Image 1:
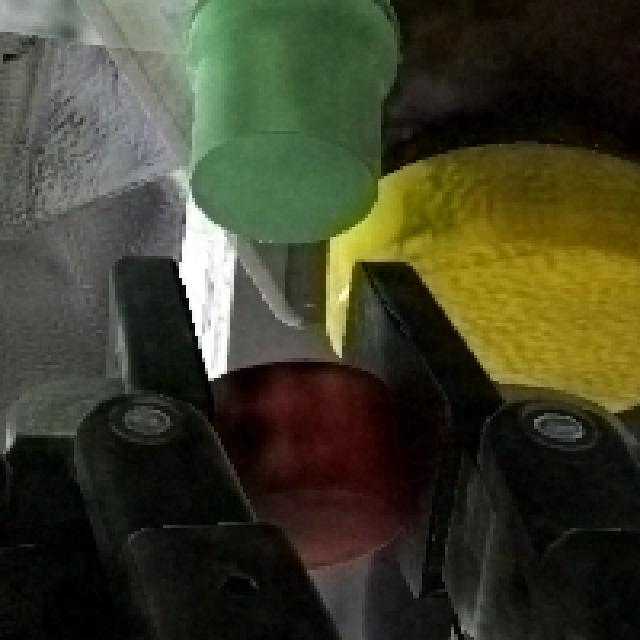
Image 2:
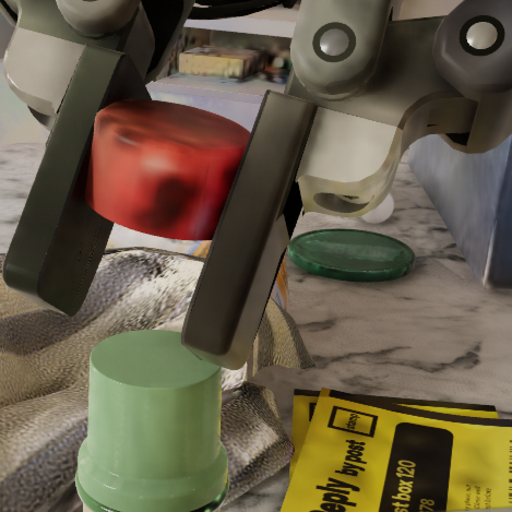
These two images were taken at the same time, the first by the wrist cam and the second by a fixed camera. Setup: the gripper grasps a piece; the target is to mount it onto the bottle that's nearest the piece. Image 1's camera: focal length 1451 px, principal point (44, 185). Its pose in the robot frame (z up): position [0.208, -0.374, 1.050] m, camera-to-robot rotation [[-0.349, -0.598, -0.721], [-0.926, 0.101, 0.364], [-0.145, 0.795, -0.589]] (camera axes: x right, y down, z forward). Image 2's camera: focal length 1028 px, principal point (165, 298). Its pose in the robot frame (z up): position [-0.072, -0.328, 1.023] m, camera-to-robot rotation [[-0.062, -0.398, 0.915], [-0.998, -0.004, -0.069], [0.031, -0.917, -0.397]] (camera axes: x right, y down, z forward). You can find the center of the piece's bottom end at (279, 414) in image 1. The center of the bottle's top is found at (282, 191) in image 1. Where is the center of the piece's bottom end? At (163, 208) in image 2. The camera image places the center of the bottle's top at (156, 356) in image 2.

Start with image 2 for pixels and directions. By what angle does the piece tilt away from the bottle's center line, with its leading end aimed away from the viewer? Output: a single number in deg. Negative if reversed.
+3
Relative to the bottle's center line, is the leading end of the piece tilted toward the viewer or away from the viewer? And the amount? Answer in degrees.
3° away
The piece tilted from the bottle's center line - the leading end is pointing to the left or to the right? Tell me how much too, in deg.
10° left
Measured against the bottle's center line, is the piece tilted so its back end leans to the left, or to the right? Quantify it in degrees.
10° right
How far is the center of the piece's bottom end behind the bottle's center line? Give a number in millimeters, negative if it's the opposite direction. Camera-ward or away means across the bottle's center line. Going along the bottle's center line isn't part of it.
-4.0
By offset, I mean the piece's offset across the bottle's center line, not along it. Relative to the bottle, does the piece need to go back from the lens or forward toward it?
Back from the lens, 4.0 mm.
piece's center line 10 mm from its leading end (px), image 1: (291, 501)
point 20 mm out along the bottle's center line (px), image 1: (273, 340)
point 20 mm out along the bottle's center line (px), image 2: (159, 241)
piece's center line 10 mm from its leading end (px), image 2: (176, 144)
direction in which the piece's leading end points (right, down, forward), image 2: [-0.20, 0.88, 0.43]
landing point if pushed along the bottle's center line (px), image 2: (158, 368)
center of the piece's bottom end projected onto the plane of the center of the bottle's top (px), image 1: (290, 211)
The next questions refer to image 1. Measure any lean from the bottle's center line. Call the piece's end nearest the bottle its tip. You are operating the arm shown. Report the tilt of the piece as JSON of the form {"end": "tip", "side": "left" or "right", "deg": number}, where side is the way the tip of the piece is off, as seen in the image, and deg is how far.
{"end": "tip", "side": "left", "deg": 10}
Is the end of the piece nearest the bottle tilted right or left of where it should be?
left
